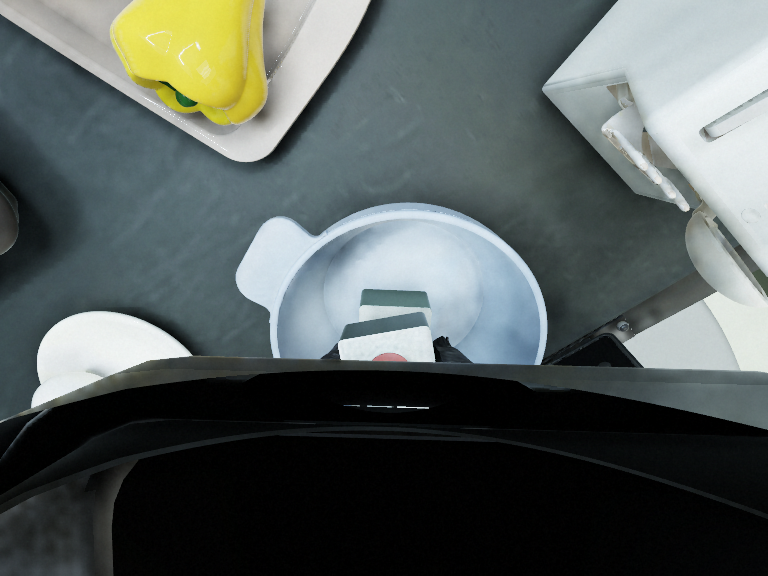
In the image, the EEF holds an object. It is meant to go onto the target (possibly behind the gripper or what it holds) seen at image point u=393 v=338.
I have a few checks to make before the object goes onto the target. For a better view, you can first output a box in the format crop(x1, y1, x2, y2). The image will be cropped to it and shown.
crop(290, 230, 450, 390)
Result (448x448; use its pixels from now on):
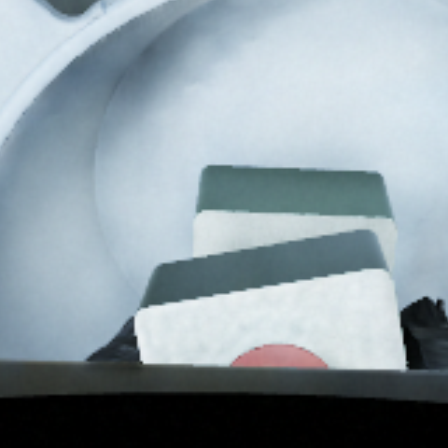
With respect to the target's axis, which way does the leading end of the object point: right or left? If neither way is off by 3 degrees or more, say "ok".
ok
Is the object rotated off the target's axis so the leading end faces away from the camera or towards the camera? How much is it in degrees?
Away, 11 degrees
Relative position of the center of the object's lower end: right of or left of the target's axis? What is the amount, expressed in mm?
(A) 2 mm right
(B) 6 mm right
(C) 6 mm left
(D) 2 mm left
D
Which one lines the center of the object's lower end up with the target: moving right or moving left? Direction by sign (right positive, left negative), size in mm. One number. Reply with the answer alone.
+2
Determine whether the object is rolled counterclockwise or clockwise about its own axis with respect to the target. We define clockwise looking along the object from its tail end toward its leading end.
Counterclockwise
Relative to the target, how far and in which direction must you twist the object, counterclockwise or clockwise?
Twist it 13° clockwise.
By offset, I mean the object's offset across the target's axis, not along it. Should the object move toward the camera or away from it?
away
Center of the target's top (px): [291, 303]
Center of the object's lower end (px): [281, 346]
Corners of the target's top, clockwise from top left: [192, 211], [399, 219], [381, 388], [189, 381]
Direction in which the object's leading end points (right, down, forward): [0.01, -0.21, 0.98]
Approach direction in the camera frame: [0.00, -0.39, 0.92]
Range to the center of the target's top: 19.4 cm
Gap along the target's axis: 20 mm
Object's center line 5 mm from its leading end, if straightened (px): [282, 363]
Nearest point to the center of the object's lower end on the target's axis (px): [294, 365]
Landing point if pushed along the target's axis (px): [279, 286]
